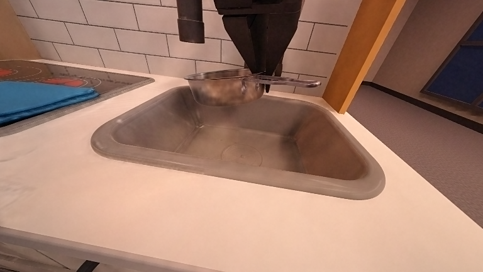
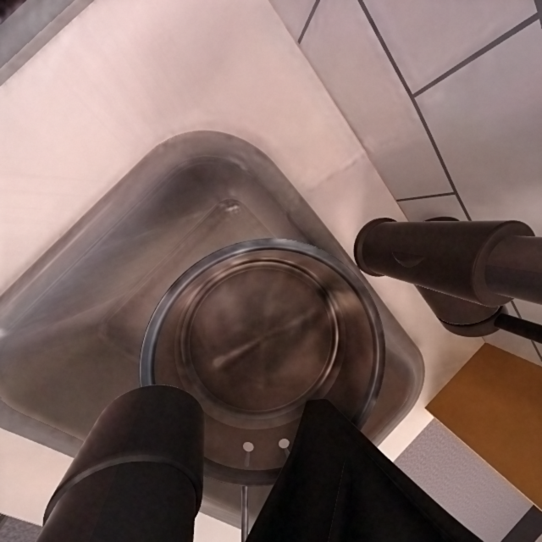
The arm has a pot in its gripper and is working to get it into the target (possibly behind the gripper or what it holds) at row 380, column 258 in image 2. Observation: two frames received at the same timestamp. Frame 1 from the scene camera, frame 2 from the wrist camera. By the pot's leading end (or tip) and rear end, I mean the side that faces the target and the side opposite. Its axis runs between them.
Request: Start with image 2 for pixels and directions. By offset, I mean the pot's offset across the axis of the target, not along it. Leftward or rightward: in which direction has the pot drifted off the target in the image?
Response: Rightward

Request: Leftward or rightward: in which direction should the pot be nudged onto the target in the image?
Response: Leftward

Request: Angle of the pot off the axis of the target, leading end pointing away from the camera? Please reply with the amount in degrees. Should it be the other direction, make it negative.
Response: 11.4

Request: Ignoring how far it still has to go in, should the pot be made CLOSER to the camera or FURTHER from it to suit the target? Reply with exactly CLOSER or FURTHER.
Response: FURTHER

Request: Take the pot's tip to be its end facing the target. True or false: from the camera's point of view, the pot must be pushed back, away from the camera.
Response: True
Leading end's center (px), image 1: (229, 97)
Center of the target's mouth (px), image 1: (244, 114)
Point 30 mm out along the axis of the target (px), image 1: (247, 89)
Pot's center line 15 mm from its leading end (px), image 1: (228, 85)
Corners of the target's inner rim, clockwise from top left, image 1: (86, 138), (184, 84), (318, 103), (392, 188)
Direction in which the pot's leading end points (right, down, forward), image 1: [0.08, 0.88, 0.47]
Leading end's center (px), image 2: (263, 339)
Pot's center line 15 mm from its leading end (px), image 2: (268, 349)
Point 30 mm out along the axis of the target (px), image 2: (270, 422)
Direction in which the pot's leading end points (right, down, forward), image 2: [-0.17, -0.02, 0.99]
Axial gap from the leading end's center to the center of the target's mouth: 0.99 cm
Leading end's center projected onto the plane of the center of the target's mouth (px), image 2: (260, 330)
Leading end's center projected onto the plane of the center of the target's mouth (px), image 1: (229, 104)

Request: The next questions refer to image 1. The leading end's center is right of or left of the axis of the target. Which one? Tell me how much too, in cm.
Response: 1.94 cm left

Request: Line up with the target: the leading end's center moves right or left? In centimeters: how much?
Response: 1.94 cm right
